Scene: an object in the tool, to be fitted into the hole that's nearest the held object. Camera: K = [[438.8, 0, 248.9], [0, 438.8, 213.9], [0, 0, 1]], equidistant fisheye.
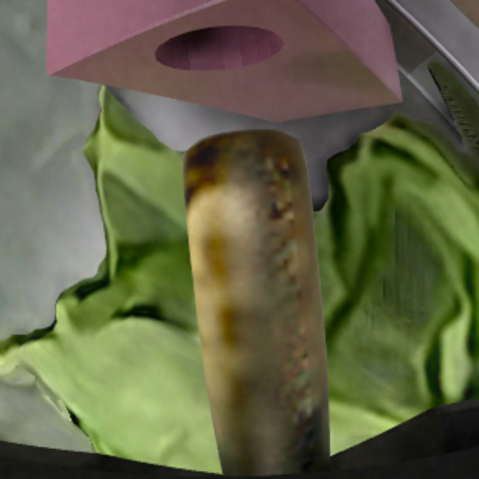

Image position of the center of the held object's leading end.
(241, 141)

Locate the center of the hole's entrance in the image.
(219, 50)

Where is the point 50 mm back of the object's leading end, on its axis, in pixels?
(266, 377)

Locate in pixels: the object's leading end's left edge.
(185, 147)

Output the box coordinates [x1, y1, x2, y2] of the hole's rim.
[154, 25, 283, 70]

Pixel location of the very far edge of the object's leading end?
(242, 151)

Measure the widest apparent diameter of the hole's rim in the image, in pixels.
130 px

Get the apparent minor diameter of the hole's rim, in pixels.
43 px

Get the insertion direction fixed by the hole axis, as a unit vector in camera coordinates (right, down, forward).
[-0.10, -0.99, -0.03]

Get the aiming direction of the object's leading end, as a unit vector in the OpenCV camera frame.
[-0.11, -0.99, 0.04]

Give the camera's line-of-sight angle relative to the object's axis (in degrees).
78°

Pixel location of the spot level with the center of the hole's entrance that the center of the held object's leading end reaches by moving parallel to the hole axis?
(232, 53)

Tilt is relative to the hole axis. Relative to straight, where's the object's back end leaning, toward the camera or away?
It's leaning toward the camera.

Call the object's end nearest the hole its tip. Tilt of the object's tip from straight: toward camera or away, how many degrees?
Away, 5°

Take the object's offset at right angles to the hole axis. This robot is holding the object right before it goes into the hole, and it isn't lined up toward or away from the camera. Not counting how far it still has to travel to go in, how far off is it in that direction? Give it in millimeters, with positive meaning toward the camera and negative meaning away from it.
-2.3 mm
